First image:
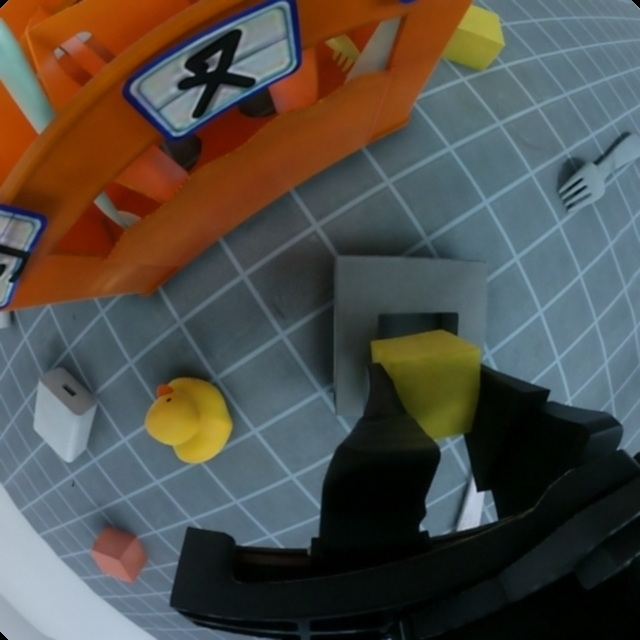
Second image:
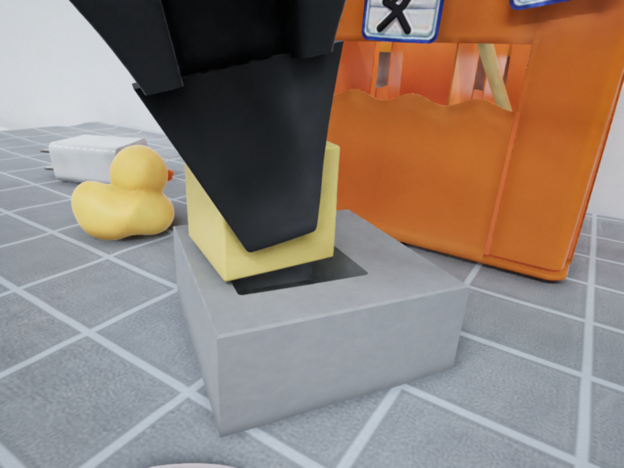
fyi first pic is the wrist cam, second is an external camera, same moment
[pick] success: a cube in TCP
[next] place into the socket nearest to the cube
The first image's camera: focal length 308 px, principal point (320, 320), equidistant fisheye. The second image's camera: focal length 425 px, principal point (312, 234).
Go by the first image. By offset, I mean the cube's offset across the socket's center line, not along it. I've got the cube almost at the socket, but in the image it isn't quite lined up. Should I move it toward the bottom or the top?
top
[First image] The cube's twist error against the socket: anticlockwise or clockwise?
The twist error is anticlockwise.
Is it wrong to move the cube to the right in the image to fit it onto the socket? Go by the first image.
No
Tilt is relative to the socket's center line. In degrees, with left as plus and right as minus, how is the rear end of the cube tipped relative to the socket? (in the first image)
-2°
